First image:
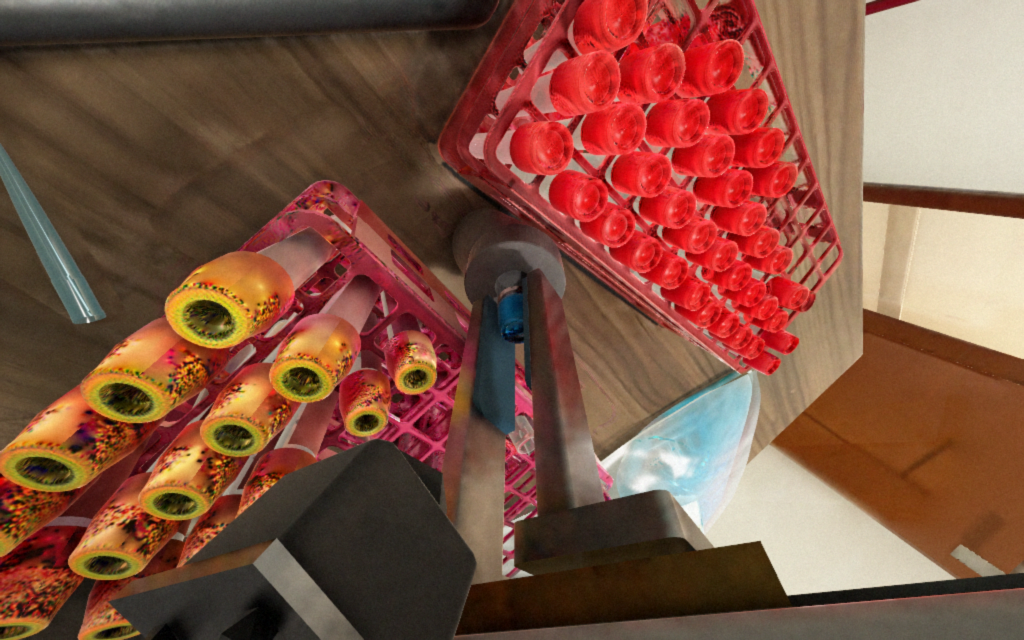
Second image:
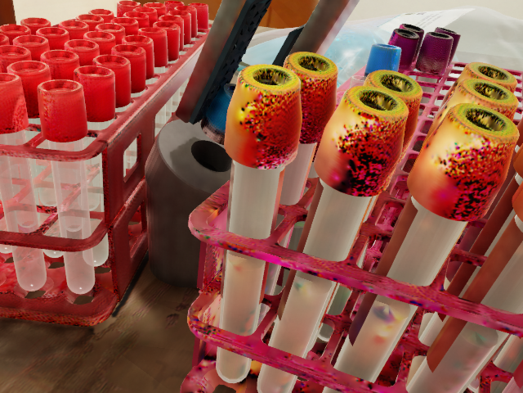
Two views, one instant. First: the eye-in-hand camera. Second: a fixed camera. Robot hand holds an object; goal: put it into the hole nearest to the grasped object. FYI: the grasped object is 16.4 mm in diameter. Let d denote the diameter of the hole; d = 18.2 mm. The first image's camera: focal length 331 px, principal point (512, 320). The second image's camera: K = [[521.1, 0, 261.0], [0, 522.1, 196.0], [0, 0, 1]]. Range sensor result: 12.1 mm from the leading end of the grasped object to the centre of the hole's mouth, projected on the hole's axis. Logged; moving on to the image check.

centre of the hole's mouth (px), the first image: (514, 287)
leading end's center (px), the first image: (516, 300)
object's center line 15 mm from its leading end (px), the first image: (518, 325)
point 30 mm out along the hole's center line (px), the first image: (515, 332)
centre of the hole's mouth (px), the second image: (212, 155)
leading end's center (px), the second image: (219, 132)
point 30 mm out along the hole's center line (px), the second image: (243, 98)
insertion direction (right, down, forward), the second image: [-0.45, 0.67, 0.60]
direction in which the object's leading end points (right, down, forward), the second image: [-0.47, 0.69, 0.55]
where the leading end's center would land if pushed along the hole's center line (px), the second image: (207, 154)
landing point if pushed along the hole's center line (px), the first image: (516, 283)
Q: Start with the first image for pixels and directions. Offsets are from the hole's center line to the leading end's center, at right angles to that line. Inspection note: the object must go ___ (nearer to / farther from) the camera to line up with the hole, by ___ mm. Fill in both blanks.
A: Farther from, 1.8 mm
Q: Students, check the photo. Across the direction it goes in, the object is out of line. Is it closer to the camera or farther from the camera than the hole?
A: Closer
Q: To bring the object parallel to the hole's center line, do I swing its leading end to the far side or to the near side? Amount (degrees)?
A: far side, 3 degrees
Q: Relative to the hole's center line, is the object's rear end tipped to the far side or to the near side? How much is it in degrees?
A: far side, 3 degrees
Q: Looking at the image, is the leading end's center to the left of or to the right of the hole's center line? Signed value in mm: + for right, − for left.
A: 0.8
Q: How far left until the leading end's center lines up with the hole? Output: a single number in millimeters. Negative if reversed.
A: 0.8
